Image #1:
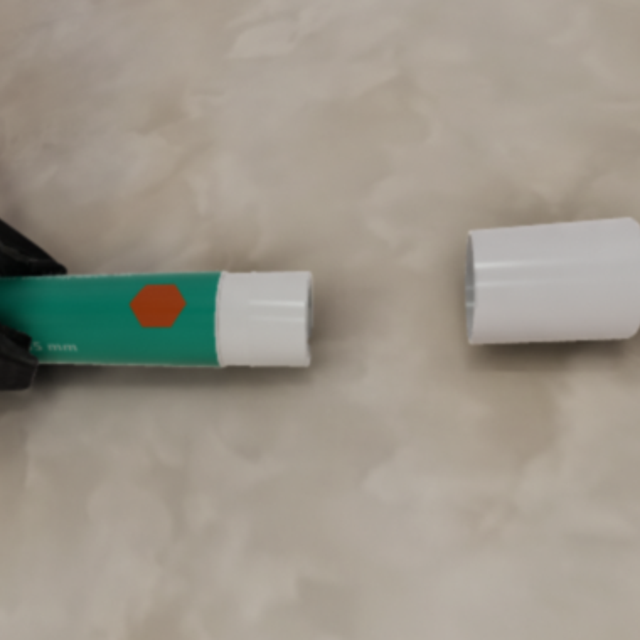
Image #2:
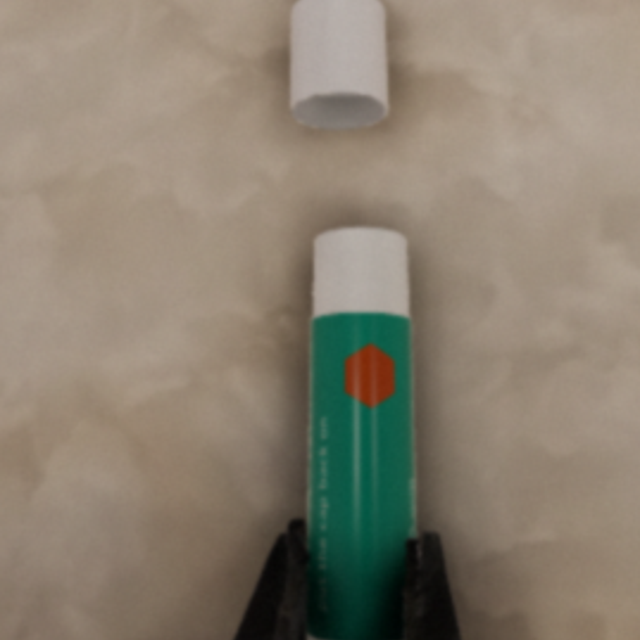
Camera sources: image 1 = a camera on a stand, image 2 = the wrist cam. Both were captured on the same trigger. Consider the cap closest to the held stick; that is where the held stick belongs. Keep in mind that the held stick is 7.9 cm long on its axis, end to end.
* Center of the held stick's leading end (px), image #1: x=310, y=319
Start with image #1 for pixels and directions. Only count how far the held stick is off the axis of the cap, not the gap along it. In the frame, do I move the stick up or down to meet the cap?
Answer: up
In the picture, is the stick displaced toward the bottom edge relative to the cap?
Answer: Yes
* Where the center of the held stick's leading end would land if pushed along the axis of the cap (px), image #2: x=358, y=115
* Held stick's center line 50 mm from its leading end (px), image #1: x=63, y=319
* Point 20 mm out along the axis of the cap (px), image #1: x=343, y=295
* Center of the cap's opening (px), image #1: x=469, y=287
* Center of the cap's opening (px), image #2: x=339, y=112
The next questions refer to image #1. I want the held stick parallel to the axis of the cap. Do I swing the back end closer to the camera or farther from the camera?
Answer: Farther
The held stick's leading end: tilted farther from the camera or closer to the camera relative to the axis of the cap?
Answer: Farther
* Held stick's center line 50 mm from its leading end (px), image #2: x=361, y=512
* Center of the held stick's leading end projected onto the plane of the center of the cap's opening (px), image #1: x=470, y=311
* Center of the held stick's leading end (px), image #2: x=360, y=240
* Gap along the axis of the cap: 26 mm
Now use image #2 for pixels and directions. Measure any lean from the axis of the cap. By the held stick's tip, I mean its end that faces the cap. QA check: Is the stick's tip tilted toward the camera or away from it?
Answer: The tip is tilted 4° away from the camera.
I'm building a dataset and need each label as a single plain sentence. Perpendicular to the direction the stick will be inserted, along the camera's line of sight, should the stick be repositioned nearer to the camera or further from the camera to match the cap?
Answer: It should be repositioned nearer to the camera.
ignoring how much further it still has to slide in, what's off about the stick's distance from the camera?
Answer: it's too far
